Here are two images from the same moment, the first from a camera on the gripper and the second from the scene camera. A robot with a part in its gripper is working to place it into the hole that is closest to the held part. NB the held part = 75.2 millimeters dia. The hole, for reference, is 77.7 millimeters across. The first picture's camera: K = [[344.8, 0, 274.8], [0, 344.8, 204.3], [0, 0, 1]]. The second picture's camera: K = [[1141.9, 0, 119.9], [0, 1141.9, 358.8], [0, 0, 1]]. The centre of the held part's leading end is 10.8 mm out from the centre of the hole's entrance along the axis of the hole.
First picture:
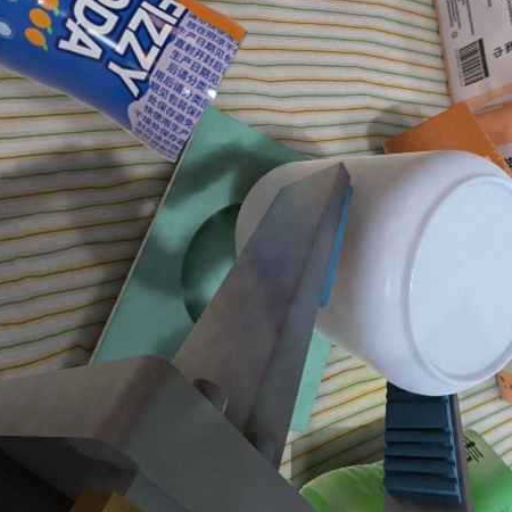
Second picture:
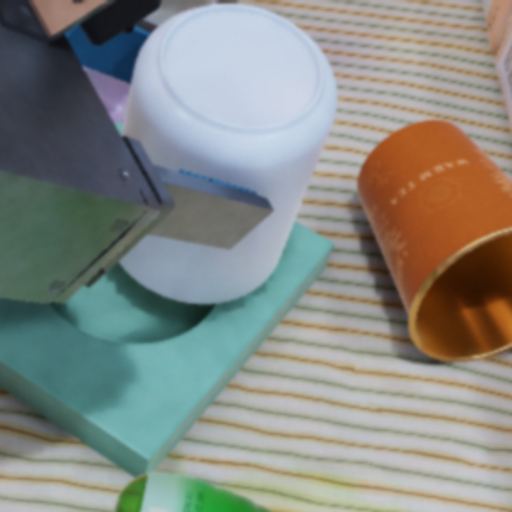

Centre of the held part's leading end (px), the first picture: (302,233)
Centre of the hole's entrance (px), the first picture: (256,273)
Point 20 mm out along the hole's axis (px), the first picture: (271,279)
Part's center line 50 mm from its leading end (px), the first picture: (367,250)
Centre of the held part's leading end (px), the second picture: (194,228)
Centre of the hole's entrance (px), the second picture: (129,269)
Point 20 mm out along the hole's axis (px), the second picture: (134,237)
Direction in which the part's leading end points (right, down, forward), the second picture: [-0.11, 0.49, 0.87]
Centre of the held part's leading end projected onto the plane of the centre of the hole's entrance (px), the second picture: (190,246)
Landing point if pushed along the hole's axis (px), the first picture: (293,233)

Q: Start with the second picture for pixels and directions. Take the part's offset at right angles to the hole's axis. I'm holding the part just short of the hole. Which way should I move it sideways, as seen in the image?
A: Left.

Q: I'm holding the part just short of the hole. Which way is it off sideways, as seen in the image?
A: Right.

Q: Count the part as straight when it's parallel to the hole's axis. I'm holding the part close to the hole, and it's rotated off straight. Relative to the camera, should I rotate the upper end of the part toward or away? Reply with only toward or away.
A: away

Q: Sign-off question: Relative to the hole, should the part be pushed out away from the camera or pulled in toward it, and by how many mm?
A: In toward the camera, 19.3 mm

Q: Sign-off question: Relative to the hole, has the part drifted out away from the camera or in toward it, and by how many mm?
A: Out away from the camera, 19.3 mm
